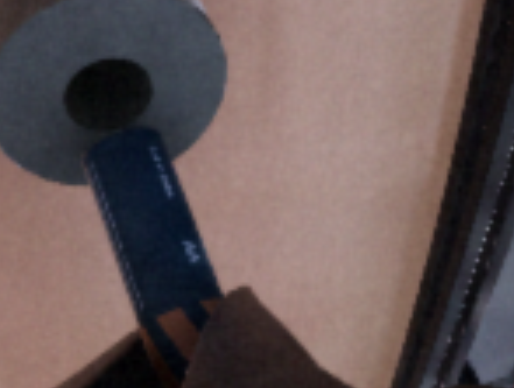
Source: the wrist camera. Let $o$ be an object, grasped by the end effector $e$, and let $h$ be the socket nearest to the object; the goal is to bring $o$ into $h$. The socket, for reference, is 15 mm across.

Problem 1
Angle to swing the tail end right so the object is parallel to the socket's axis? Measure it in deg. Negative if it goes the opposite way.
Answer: -2

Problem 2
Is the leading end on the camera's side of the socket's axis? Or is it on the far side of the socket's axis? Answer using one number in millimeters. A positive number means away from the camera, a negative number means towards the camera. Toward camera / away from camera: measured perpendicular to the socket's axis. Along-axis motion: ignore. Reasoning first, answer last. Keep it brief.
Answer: Leading end at (121, 147), socket at (108, 95)
Gap along the axis ≈ 4.2 mm
Pushed straight in, it lands at (116, 131)
Its miss has a component of 36.3 px away from the camera
Scale that way ≈ 4.56 px/mm
Offset = 36.3 / 4.56 = 8.0 mm
Final answer: 8.0

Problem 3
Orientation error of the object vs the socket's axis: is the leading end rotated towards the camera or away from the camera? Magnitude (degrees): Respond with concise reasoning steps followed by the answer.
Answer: If it were straight, the object would be seen about 42° from end-on
It's seen about 67° from end-on
Its tail end leans 67 - 42 = 25° away from the camera, so its leading end points towards the camera
Final answer: towards, 25 degrees

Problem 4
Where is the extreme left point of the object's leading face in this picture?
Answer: (81, 161)

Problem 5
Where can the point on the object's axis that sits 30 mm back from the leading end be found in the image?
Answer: (181, 313)

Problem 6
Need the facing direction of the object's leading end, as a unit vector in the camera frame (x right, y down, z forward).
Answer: [-0.33, -0.90, 0.28]

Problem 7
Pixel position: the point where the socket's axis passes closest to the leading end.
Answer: (113, 111)

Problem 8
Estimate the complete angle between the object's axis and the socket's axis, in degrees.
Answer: 25 degrees
